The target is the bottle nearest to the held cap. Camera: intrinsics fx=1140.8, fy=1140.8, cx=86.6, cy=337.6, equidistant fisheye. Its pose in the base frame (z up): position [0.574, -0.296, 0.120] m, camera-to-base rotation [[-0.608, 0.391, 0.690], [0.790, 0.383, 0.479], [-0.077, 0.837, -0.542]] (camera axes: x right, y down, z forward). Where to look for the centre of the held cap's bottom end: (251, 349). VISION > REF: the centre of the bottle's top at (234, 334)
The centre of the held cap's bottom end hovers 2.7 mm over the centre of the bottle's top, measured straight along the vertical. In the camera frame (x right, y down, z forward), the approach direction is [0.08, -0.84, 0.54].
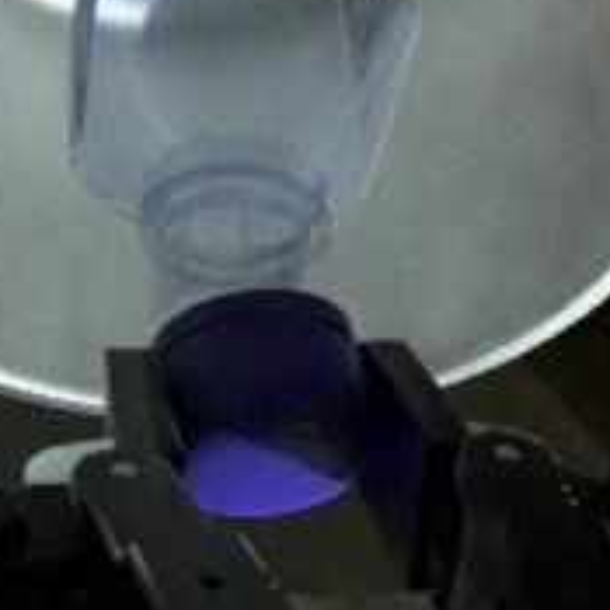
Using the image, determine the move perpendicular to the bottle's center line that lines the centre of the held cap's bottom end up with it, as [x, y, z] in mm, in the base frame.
[2.0, -1.7, 0.0]

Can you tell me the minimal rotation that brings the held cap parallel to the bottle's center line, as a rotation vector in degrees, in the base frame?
[5, 5, 0]

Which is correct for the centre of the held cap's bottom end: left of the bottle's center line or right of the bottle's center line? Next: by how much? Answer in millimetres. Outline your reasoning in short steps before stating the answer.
Leading end at (251, 349), bottle at (234, 334)
Gap along the axis ≈ 2.7 mm
Pushed straight on, it lands at (251, 334)
Its miss has a component of 16.8 px right
Scale that way ≈ 6.48 px/mm
Offset = 16.8 / 6.48 = 2.6 mm
Answer: Right, 2.6 mm

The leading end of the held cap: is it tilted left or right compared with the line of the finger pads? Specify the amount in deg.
0°

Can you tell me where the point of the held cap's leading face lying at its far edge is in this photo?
(250, 400)

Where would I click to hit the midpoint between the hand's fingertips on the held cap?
(253, 396)

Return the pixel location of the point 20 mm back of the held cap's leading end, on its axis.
(268, 465)

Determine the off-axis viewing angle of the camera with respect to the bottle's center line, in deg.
57°

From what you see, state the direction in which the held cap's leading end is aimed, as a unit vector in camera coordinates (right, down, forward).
[-0.05, -0.83, 0.55]

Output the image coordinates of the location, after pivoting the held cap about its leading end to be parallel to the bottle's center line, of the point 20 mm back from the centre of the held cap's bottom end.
(251, 466)

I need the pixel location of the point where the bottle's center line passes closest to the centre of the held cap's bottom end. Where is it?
(234, 349)
